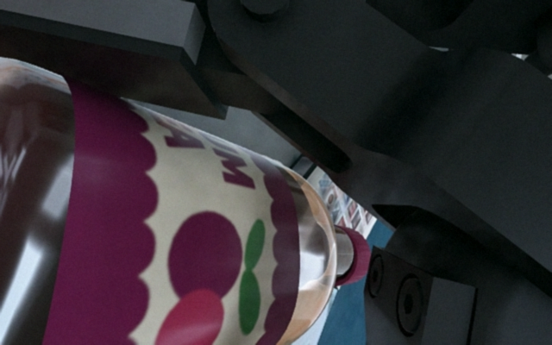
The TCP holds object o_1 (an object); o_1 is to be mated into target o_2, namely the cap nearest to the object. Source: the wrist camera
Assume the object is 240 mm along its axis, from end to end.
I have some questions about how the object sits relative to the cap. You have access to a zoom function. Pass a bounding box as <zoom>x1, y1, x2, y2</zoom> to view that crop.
<zoom>160, 85, 420, 345</zoom>
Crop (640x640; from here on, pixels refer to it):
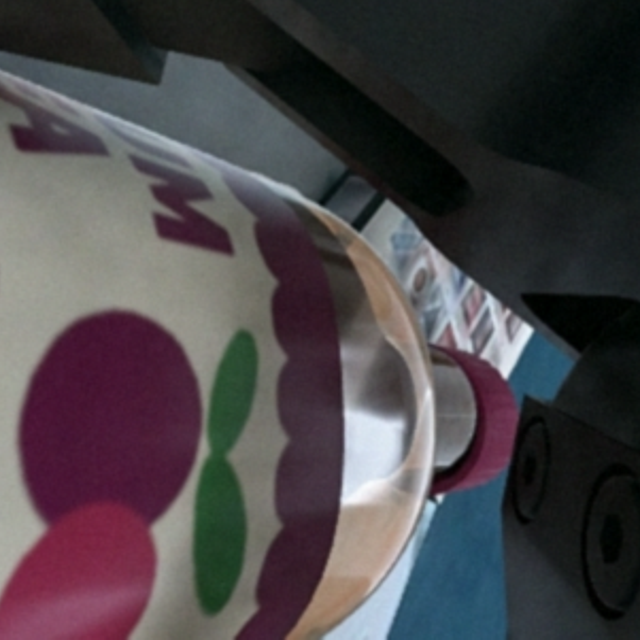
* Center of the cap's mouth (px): (416, 416)
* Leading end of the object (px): (416, 407)
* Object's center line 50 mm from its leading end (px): (266, 408)
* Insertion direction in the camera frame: [0.62, 0.20, 0.76]
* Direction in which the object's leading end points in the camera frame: [0.59, 0.21, 0.78]
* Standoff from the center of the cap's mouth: 4 mm
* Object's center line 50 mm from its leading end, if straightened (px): (255, 408)
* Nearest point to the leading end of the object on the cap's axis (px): (406, 416)
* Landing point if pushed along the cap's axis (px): (425, 407)

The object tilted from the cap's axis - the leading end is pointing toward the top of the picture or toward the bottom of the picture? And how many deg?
0 degrees

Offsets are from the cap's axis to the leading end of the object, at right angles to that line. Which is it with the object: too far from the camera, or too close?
Too close to the camera, 2 mm.

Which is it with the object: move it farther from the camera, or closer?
Move it farther from the camera, 2 mm.

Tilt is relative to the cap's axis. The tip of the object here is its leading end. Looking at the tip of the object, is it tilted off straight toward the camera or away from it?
Away

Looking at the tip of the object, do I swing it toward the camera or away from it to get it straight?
Toward
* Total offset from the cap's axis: 3 mm
